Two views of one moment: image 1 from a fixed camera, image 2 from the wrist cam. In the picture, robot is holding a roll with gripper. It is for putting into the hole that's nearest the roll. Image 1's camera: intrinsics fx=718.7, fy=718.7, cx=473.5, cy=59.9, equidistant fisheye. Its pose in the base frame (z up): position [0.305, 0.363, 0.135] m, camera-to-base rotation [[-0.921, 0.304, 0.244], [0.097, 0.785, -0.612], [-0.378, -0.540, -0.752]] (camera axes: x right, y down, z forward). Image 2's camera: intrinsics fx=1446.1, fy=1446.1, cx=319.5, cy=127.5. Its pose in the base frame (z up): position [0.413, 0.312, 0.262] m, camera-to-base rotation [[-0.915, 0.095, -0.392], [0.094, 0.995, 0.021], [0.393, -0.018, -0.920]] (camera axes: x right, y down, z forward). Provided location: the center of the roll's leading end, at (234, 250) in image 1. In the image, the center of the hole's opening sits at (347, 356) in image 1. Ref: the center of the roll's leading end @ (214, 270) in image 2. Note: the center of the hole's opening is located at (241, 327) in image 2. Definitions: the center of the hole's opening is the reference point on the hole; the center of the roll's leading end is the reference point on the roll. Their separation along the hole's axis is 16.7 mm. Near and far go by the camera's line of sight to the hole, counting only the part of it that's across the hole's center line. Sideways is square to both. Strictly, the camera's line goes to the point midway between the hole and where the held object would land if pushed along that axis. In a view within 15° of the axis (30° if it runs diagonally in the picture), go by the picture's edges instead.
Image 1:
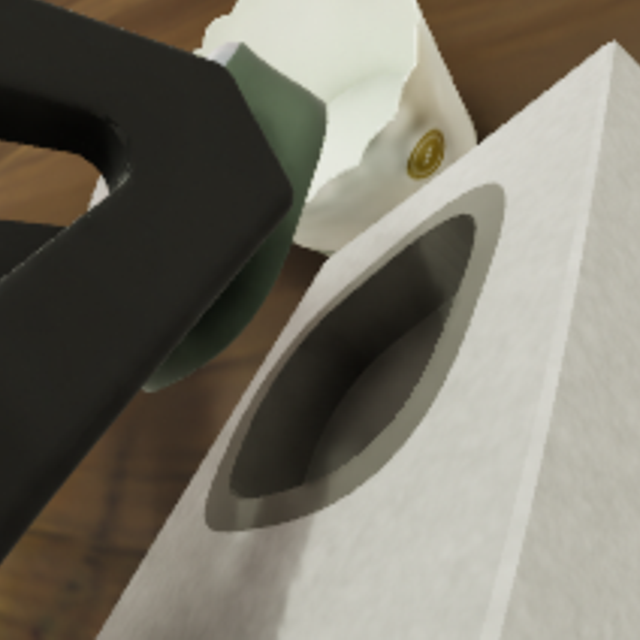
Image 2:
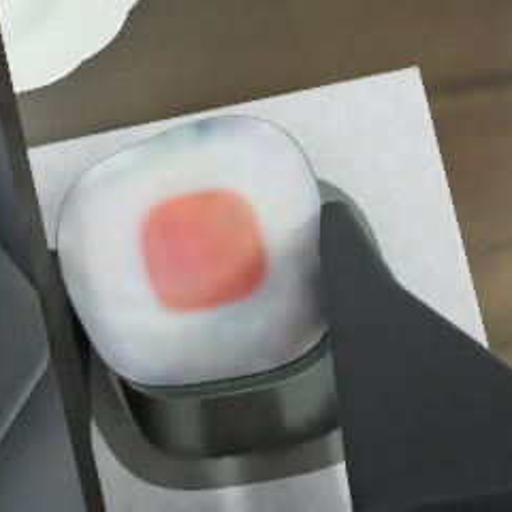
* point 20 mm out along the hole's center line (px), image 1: (206, 234)
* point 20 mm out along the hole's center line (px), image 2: (216, 268)
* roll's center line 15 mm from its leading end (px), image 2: (199, 246)
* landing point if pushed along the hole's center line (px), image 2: (236, 319)
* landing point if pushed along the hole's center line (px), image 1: (349, 349)
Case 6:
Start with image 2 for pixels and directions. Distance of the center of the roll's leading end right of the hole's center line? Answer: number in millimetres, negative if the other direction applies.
-0.3
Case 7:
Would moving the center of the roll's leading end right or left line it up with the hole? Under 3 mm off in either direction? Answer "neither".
neither
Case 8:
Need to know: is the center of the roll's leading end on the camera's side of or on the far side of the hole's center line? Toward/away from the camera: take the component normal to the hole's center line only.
far side
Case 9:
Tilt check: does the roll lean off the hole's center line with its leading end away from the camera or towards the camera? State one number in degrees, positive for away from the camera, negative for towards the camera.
14
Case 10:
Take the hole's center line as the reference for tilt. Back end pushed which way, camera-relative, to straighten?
Away from the camera.
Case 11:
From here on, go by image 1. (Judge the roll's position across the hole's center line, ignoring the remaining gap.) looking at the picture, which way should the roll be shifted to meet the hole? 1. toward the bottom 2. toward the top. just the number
1
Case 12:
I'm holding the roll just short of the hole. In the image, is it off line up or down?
up
